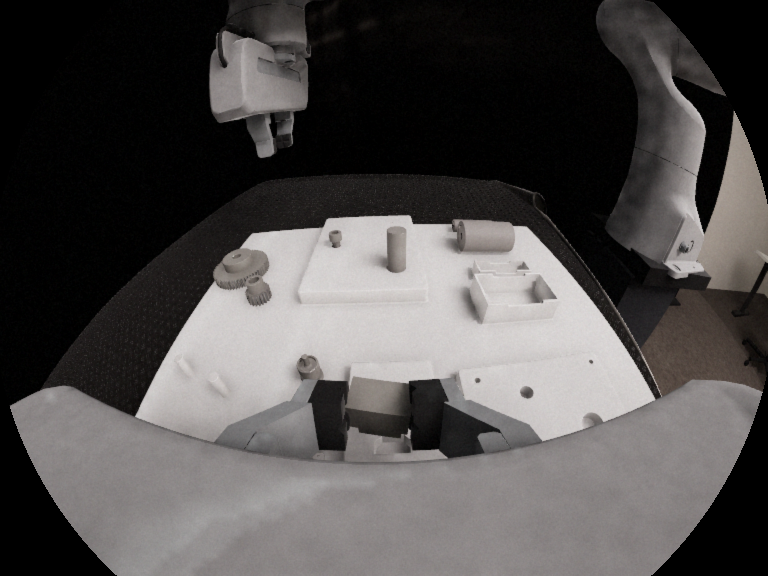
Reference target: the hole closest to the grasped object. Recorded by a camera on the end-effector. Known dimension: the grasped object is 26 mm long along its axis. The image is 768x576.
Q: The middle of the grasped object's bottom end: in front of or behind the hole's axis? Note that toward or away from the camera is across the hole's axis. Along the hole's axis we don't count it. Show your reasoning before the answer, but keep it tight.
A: Lower end at (381, 426), hole at (393, 444)
Gap along the axis ≈ 31.1 mm
Pushed straight in, it lands at (383, 450)
Its miss has a component of 5.5 px toward the viewer
Scale that way ≈ 1.81 px/mm
Offset = 5.5 / 1.81 = 3.0 mm
Answer: In front
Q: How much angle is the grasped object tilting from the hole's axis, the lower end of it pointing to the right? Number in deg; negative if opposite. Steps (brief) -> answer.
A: Lower end at (381, 426)
20 mm back along its center line: (380, 404)
If it were straight, that would be at (379, 404)
The difference has a component of 1.1 px to the right
At about 2.96 px/mm, that's 1.1 / 2.96 = 0.4 mm
Its top leans asin(0.4 / 20) = 1° that way, so its lower end points to the left
Answer: -1
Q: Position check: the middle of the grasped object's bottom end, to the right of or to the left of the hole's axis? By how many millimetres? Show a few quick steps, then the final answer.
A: Lower end at (381, 426), hole at (393, 444)
Gap along the axis ≈ 31.1 mm
Pushed straight in, it lands at (383, 450)
Its miss has a component of 10.0 px to the left
Scale that way ≈ 2.02 px/mm
Offset = 10.0 / 2.02 = 5.0 mm
Answer: Left, 5.0 mm
